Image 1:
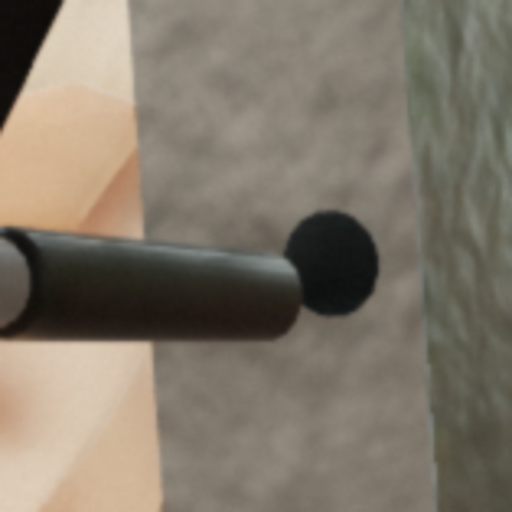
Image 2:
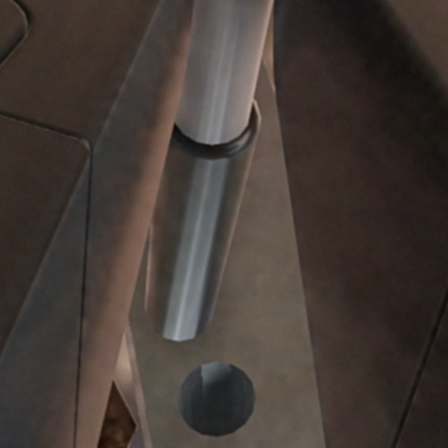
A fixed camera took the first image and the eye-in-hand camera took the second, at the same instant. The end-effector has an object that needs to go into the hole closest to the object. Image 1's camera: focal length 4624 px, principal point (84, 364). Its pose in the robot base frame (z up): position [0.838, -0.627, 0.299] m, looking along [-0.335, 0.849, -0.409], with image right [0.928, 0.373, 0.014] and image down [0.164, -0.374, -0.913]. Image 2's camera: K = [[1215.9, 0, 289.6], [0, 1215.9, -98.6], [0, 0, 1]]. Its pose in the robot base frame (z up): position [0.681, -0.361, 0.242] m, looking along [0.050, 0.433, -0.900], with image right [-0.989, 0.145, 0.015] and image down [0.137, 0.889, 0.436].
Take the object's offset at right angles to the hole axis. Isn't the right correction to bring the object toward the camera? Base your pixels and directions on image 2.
Yes
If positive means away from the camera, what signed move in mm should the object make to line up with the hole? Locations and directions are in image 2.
-1.1 mm
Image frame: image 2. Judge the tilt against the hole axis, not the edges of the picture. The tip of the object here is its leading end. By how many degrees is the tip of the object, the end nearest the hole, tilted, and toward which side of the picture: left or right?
6° to the left
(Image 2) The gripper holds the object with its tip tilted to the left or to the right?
The tip is tilted to the left.
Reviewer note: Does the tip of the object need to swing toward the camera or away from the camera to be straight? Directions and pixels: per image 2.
The tip needs to swing 6° toward the camera.
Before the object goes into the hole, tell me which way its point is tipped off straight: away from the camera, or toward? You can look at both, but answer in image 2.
Away
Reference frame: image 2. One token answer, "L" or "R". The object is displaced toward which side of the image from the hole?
L
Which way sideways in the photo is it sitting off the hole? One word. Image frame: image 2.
left
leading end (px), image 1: (273, 297)
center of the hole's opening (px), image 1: (331, 263)
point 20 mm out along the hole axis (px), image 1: (234, 280)
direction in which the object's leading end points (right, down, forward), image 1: [0.58, 0.02, 0.81]
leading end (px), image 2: (178, 313)
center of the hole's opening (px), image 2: (216, 398)
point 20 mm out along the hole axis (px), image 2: (213, 318)
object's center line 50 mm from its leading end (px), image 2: (217, 71)
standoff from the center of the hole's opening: 20.1 mm
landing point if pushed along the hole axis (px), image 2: (184, 393)
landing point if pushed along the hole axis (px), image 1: (369, 279)
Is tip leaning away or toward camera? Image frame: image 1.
toward
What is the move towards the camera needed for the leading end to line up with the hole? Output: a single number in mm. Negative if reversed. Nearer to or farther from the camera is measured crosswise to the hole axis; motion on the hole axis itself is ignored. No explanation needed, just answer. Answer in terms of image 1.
-3.8
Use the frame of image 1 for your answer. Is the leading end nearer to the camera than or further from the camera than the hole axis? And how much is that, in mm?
nearer, 3.8 mm
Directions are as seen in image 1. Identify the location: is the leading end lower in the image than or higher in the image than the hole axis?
lower
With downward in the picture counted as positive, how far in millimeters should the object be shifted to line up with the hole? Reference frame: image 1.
-2.2 mm
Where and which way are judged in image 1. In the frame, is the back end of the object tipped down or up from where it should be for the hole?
up
